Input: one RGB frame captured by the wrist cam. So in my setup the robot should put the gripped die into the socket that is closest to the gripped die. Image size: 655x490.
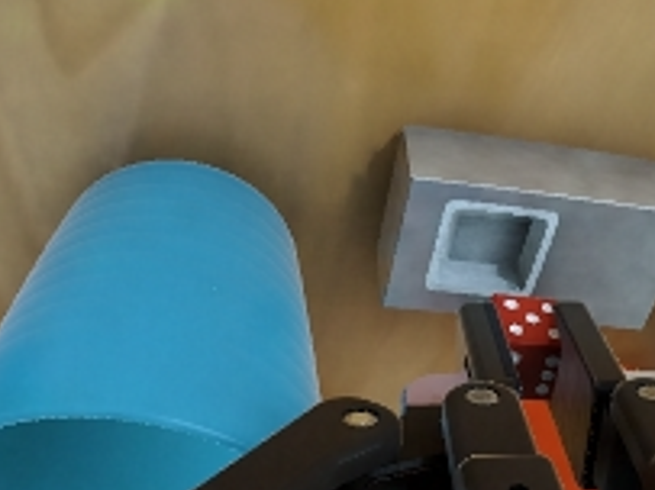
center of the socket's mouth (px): (490, 252)
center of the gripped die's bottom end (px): (518, 323)
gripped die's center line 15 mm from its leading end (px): (528, 372)
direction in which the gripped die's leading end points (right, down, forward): [0.00, -0.64, 0.77]
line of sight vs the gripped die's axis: 41°
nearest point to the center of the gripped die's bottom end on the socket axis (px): (503, 307)
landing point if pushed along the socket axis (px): (505, 267)
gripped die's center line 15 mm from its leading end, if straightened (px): (531, 376)
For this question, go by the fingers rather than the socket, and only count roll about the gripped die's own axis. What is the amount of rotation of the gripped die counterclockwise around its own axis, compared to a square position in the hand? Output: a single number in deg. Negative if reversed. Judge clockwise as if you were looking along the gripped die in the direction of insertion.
-7
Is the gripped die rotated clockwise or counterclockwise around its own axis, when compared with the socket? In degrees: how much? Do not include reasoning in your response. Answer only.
counterclockwise, 2°
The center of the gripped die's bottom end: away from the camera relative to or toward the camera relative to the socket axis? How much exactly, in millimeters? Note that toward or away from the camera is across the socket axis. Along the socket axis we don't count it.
away, 5 mm
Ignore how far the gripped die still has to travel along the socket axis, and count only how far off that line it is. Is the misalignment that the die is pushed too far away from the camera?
Yes
